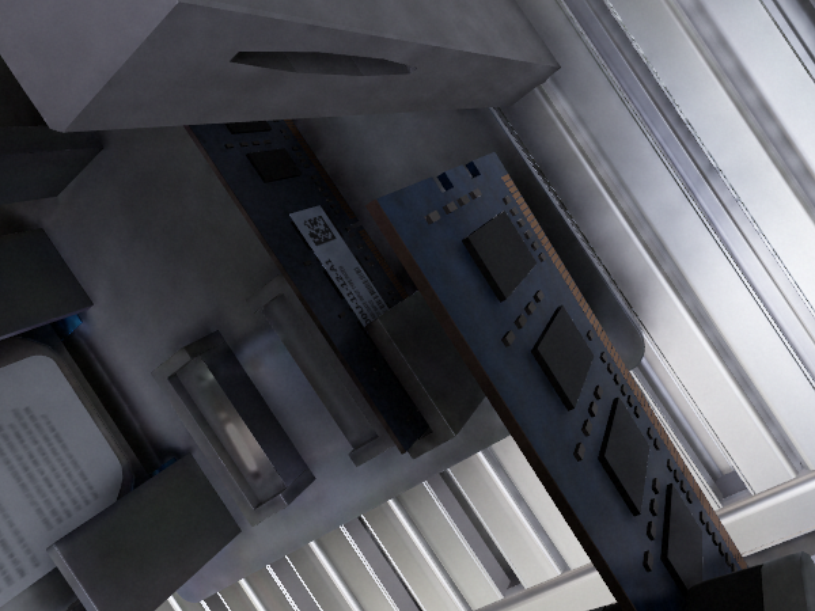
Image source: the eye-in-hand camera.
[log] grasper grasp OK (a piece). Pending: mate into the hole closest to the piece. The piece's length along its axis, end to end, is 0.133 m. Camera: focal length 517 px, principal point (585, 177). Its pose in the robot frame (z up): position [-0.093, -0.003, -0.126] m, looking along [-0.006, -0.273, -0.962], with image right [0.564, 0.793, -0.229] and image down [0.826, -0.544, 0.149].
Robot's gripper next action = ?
Tilt the piece's back end 2° right and 5° to the near side, pivoting on its leading end. Shift the piece 2.6 mm left. Then guide it straight in.
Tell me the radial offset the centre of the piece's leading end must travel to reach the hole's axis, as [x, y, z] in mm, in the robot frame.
[0.0, -2.4, 1.0]
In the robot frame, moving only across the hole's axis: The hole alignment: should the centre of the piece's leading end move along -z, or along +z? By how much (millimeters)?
+z, 1.0 mm
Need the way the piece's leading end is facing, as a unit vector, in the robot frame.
[-1.00, 0.07, 0.05]
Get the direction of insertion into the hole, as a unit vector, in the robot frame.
[-1.00, 0.00, 0.00]
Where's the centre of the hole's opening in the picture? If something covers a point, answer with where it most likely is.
(344, 65)
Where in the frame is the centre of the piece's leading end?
(444, 172)
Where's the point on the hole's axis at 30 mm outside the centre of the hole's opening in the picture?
(482, 267)
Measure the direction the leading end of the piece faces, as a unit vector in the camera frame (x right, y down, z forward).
[-0.51, -0.86, -0.06]
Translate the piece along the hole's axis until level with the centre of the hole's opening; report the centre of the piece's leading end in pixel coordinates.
(363, 54)
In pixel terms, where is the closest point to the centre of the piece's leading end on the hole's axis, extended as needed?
(426, 184)
